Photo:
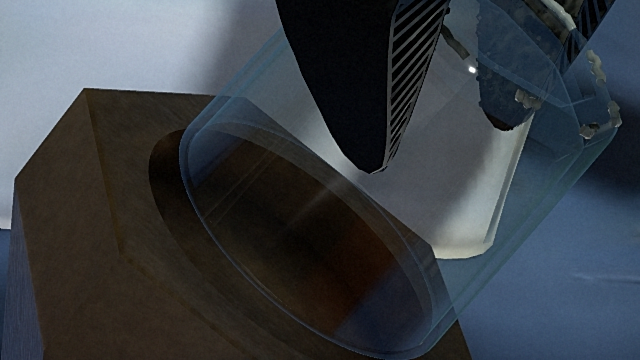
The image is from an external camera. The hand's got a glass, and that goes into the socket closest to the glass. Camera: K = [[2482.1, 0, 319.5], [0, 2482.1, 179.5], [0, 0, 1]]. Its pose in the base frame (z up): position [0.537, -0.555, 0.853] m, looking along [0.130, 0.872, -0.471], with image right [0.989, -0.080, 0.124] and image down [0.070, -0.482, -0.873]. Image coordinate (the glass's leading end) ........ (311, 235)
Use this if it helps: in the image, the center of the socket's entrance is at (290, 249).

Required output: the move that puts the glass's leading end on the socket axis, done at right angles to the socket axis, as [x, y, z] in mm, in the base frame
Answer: [0.6, 5.2, 0.1]
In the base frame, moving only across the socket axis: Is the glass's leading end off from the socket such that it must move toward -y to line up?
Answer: No
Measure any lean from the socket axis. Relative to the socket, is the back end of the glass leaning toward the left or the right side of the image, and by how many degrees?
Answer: Toward the right side, 2 degrees
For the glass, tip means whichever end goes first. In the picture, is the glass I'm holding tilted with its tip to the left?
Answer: Yes
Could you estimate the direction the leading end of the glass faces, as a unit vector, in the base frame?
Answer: [-0.50, 0.10, -0.86]
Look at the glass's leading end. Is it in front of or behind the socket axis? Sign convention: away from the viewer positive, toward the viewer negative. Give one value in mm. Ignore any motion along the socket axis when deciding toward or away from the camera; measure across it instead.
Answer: -5
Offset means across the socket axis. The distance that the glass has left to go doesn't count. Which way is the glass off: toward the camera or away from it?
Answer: Toward the camera, 5 mm.
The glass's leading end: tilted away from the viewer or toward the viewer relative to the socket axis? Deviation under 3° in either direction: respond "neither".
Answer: neither
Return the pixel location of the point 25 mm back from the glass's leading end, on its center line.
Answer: (380, 159)
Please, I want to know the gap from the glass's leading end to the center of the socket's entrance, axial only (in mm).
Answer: 9
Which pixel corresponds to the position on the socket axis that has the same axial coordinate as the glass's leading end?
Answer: (312, 223)
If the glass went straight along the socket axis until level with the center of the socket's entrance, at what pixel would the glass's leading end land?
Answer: (289, 261)
